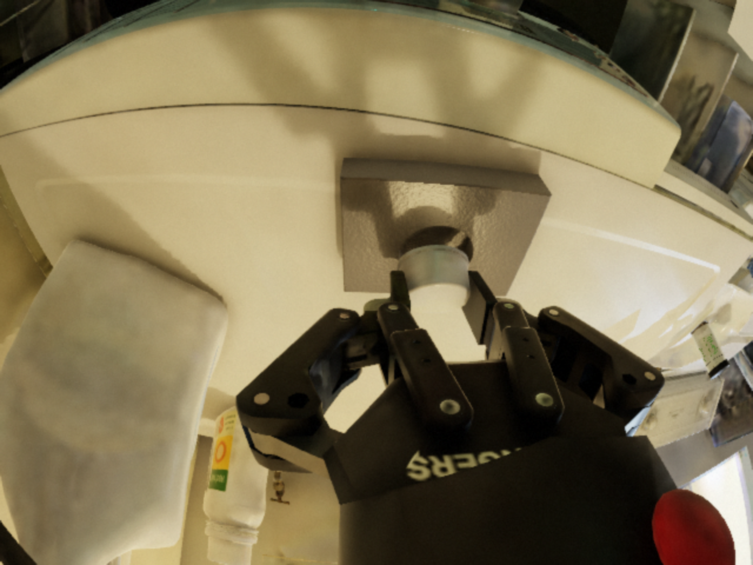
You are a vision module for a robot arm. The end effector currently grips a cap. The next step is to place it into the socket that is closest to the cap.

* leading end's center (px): (432, 265)
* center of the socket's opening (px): (436, 254)
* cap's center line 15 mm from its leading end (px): (435, 290)
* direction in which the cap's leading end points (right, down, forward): [0.00, -0.88, 0.48]
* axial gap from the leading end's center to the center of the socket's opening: 6.7 mm
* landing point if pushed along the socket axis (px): (431, 256)
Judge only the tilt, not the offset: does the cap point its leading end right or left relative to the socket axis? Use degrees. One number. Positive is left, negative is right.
-3
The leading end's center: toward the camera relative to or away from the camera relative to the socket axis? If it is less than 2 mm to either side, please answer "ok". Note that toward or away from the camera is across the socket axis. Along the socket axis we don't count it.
ok
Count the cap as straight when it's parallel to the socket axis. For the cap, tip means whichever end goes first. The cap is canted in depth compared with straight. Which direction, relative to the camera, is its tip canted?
Toward the camera
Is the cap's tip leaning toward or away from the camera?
It's leaning toward the camera.
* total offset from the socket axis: 2.9 mm
